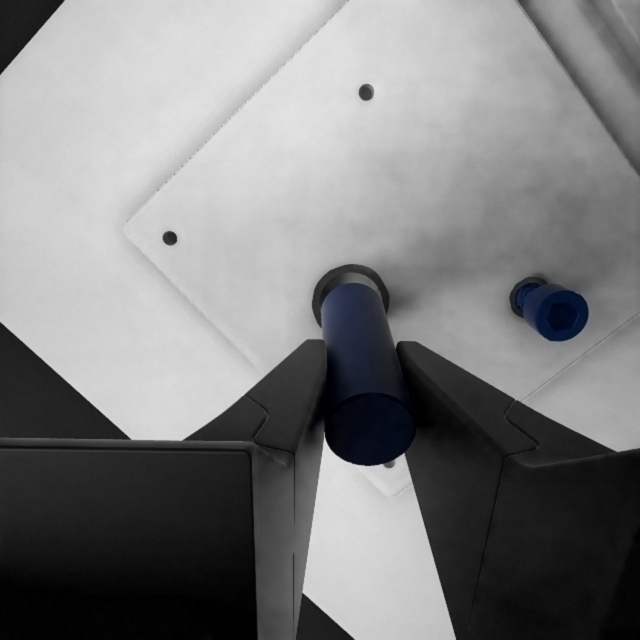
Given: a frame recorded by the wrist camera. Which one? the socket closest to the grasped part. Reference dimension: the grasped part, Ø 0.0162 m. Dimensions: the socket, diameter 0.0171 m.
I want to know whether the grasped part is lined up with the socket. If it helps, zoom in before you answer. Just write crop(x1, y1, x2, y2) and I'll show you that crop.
crop(180, 170, 450, 440)
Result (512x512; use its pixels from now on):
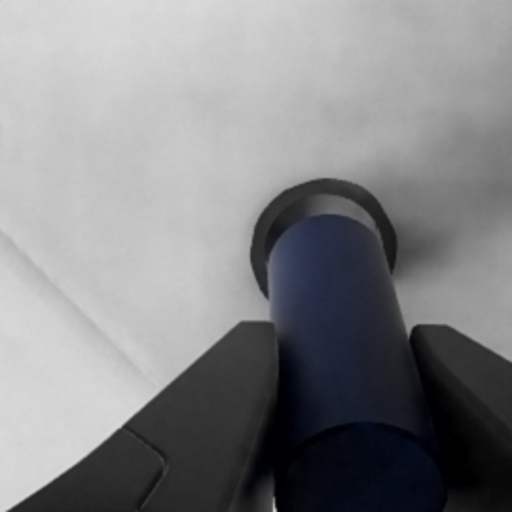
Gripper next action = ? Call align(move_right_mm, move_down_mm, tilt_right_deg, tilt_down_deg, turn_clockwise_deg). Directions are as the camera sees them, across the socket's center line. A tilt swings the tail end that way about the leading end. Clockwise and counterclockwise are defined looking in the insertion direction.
align(-0.1, -0.2, 0, -10, 0)
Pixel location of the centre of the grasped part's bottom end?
(327, 267)
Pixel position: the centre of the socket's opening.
(323, 252)
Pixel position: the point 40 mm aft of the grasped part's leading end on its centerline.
(352, 439)
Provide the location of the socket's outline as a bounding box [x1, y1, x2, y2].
[264, 194, 382, 309]
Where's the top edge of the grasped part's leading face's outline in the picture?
(328, 212)
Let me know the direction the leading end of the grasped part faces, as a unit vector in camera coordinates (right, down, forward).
[-0.01, -0.45, 0.89]
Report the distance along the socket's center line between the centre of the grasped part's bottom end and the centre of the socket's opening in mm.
Hard to tell when looking along the axis: roughly 2 to 18 mm. A side view would settle it.
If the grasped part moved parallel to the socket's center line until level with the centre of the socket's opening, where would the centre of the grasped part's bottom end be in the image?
(323, 254)
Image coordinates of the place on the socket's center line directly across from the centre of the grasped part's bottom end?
(326, 266)
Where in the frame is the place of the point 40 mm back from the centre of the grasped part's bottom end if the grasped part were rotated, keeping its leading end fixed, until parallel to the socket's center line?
(353, 375)
